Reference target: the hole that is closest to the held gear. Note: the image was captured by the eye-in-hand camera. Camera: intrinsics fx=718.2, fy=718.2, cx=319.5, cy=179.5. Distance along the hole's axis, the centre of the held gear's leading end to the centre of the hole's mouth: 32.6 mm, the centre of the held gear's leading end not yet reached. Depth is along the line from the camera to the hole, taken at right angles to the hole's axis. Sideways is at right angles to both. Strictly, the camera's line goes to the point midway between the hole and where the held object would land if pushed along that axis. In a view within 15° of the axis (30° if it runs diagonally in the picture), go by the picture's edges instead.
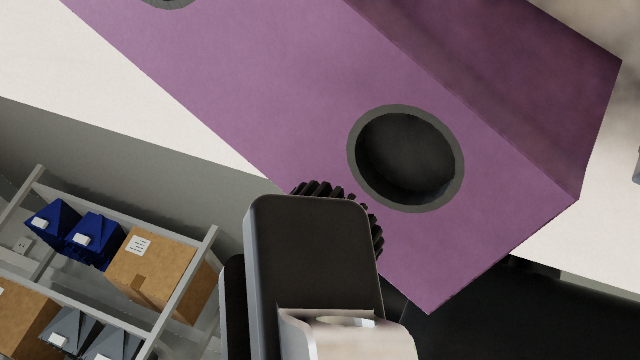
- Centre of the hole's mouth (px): (403,160)
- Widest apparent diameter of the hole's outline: 105 px
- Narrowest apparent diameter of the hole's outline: 87 px
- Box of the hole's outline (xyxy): [354, 112, 454, 205]
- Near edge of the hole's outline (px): (429,123)
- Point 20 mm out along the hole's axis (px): (374,204)
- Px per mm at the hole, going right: 4.3
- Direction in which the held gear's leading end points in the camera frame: [0.50, -0.61, 0.62]
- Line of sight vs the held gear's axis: 54 degrees
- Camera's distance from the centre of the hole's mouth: 17.0 cm
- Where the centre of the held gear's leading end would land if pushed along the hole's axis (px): (389,148)
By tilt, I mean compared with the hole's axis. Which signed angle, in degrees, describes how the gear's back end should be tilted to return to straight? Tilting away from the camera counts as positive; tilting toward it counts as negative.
-13°
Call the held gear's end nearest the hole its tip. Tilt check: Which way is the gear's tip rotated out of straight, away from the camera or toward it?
The tip is rotated 13° toward the camera.
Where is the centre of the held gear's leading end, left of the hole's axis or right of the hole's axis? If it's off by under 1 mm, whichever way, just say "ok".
Left
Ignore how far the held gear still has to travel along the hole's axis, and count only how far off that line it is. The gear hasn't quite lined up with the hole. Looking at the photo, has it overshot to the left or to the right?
It has overshot to the left.
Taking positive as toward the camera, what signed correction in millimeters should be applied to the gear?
-0.7 mm
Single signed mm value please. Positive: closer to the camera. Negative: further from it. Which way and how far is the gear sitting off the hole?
0.7
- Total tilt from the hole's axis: 13 degrees
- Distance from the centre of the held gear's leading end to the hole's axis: 4.5 mm
